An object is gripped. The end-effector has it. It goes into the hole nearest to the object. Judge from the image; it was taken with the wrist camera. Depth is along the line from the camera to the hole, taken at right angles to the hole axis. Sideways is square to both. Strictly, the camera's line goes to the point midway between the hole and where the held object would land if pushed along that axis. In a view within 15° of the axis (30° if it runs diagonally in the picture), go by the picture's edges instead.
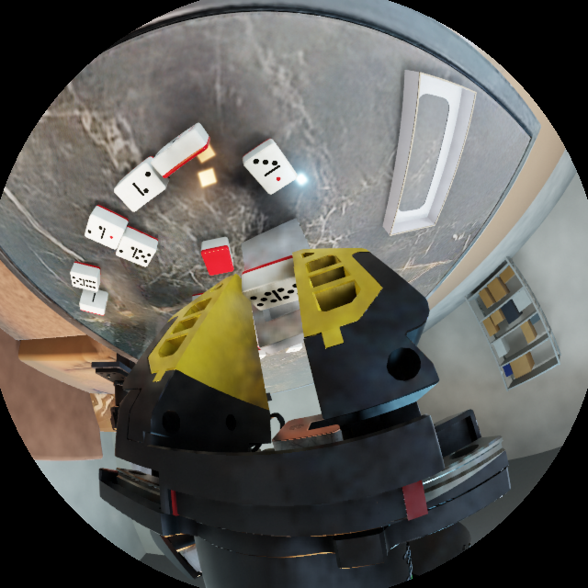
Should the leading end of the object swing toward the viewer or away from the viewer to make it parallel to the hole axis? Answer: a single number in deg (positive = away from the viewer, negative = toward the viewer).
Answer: 1
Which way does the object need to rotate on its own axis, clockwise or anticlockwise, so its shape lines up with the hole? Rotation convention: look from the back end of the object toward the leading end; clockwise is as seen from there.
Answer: Anticlockwise
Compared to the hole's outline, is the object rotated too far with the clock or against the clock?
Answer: with
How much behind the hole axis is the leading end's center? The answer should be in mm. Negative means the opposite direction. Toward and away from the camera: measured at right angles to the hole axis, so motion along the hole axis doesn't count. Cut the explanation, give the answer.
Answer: -4
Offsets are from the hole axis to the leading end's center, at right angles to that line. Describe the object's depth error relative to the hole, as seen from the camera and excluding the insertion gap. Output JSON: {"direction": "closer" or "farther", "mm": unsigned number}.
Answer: {"direction": "closer", "mm": 4}
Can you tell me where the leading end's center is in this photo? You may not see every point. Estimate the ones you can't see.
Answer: (282, 294)
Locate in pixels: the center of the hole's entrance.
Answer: (286, 300)
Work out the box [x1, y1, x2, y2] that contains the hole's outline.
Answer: [259, 277, 316, 322]
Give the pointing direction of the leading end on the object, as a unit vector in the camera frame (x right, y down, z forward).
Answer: [0.29, 0.46, 0.84]
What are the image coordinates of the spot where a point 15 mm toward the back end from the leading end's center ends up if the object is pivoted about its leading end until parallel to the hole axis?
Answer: (272, 281)
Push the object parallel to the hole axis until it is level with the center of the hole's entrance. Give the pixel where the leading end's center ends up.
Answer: (290, 304)
